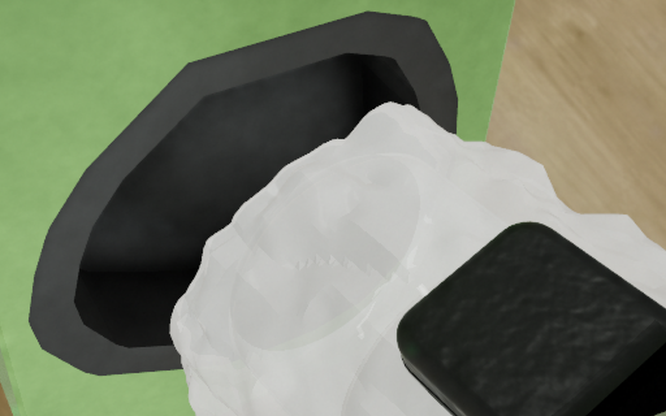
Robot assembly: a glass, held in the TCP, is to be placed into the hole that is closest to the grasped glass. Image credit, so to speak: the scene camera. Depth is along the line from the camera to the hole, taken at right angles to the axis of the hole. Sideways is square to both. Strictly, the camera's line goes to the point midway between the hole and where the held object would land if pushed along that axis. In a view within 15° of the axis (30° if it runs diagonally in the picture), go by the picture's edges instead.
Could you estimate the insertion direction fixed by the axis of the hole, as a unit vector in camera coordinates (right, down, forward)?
[-0.46, -0.60, 0.65]
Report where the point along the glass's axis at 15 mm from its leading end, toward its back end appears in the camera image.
(377, 308)
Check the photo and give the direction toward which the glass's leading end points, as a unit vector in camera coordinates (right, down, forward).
[-0.56, -0.52, 0.65]
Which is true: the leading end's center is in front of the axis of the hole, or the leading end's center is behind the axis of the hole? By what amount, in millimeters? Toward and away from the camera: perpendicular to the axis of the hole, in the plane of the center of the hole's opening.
behind, 9.3 mm
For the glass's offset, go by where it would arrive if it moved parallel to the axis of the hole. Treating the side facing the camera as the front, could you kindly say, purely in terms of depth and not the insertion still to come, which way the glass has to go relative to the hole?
Toward the front
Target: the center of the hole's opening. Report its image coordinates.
(262, 218)
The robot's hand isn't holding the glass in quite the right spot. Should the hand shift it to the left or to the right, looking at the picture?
It should shift it to the left.
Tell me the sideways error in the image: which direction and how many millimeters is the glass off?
Right, 3.6 mm
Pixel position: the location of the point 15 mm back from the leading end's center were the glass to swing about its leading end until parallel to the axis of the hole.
(368, 317)
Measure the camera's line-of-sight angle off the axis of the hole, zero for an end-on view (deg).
51°
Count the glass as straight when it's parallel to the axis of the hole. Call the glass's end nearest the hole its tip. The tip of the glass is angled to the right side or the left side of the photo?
It is angled to the left side.
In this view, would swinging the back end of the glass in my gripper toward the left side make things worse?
No
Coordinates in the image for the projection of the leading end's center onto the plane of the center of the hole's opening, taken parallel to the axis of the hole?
(303, 233)
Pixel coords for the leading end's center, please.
(317, 251)
